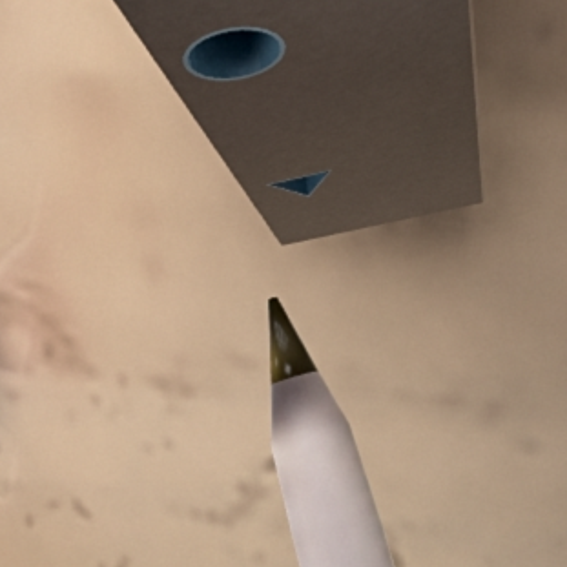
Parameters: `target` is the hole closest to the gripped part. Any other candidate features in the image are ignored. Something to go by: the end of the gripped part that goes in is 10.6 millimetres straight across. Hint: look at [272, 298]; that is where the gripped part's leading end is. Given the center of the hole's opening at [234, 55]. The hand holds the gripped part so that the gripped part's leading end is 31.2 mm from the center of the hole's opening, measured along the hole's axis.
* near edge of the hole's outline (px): [230, 30]
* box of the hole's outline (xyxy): [188, 29, 280, 78]
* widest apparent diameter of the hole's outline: 94 px
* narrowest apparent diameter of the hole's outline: 47 px
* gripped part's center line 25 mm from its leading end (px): [329, 502]
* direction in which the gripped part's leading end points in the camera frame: [-0.27, -0.96, 0.08]
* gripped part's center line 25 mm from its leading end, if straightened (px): [305, 507]
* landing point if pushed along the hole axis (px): [235, 61]
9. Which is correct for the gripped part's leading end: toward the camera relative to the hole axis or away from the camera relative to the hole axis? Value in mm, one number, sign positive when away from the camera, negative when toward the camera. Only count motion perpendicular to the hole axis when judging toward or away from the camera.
2
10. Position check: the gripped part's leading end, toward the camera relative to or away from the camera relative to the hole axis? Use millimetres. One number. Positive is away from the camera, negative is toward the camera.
2
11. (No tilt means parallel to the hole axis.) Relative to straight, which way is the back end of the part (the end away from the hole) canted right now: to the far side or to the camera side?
Far side
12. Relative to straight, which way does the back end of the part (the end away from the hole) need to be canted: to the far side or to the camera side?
Camera side
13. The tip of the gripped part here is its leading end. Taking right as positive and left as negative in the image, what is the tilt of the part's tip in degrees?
-6°
